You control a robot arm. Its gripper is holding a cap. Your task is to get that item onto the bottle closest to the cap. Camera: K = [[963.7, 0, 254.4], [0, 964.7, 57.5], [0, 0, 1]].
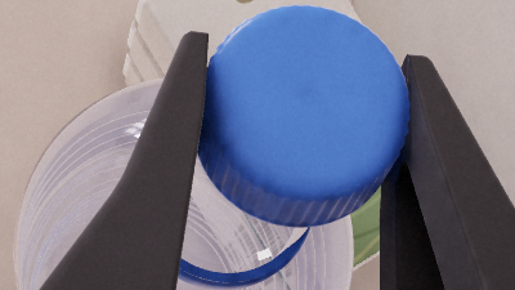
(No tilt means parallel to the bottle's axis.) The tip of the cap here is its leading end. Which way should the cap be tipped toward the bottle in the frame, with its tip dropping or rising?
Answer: rising
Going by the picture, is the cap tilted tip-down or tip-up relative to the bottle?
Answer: tip-down
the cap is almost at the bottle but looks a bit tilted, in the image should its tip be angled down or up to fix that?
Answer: its tip should be angled up.
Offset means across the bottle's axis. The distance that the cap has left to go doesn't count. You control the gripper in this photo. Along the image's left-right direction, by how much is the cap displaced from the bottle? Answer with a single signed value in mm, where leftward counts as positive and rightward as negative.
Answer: -7 mm
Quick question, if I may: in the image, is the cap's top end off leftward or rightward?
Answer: It is off 5° leftward.
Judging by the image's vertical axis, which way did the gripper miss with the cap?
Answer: Up
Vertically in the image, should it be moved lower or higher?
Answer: Lower
